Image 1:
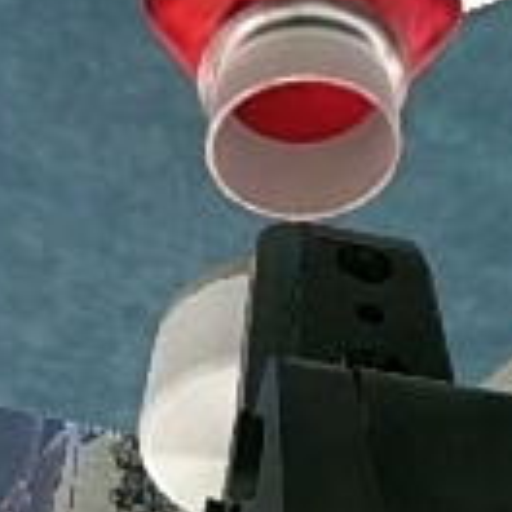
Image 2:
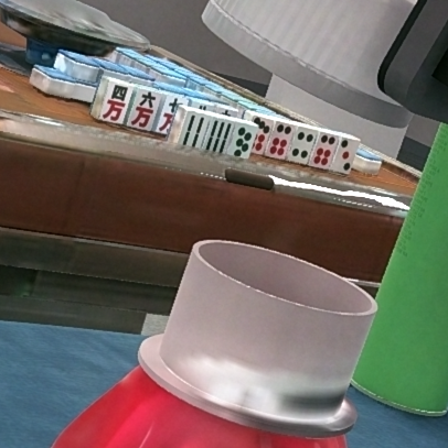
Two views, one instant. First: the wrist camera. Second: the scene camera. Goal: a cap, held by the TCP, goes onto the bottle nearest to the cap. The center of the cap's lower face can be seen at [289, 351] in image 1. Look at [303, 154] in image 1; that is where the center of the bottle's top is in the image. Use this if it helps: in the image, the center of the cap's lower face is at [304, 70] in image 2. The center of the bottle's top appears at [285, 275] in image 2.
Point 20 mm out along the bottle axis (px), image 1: [305, 238]
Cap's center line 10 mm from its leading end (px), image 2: [332, 19]
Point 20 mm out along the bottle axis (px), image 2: [323, 167]
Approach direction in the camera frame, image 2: [-0.31, 0.92, 0.25]
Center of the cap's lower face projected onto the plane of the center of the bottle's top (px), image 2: [243, 252]
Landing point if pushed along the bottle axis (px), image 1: [288, 196]

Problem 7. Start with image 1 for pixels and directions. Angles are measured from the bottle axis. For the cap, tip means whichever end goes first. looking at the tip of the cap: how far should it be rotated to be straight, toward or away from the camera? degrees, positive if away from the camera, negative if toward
-10°

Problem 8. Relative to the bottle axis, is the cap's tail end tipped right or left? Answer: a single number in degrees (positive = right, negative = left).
-1

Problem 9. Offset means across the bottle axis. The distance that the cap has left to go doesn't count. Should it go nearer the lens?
Yes

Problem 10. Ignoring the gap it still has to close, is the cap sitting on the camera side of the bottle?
No
